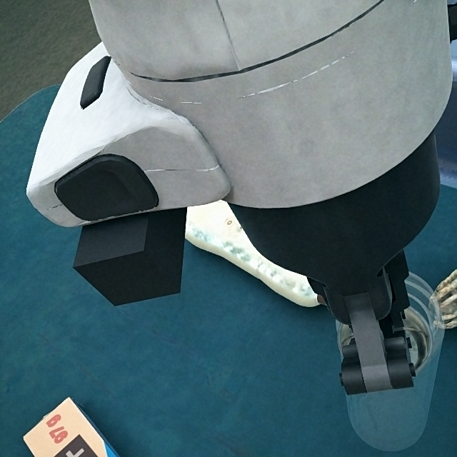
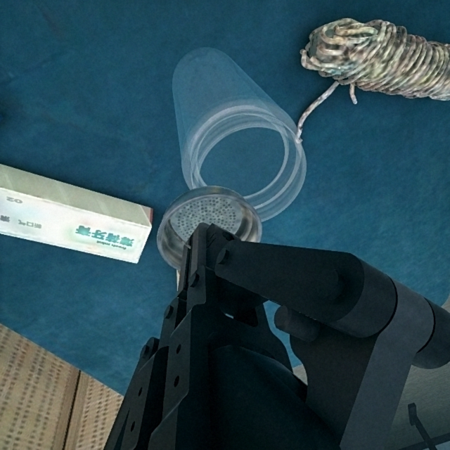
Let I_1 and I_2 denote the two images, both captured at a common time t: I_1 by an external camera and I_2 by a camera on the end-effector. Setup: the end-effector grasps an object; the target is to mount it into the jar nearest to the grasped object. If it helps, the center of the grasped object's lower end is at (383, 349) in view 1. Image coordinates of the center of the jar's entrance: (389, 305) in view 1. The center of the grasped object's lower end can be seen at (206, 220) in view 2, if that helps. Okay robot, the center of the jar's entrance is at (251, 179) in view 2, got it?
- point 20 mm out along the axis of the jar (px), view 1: (389, 288)
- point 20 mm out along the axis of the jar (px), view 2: (261, 201)
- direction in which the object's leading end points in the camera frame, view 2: [-0.18, -0.61, 0.77]
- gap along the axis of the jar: 3 mm
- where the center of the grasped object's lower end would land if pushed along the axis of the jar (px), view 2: (206, 217)
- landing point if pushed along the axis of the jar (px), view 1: (383, 351)
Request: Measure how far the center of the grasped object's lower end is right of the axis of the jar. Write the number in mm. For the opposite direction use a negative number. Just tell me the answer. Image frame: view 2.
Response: -28
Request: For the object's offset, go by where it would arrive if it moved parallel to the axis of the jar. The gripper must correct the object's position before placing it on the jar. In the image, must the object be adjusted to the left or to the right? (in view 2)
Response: To the right
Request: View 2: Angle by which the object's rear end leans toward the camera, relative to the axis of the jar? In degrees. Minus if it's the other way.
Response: -0.6
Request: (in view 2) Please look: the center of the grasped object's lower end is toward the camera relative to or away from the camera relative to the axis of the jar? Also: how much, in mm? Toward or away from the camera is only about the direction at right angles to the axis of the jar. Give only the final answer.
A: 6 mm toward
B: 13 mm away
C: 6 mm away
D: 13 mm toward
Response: B
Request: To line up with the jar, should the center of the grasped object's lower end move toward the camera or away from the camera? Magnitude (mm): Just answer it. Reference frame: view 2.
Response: 13 mm toward
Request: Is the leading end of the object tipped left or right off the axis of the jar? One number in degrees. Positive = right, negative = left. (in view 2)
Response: -0.9
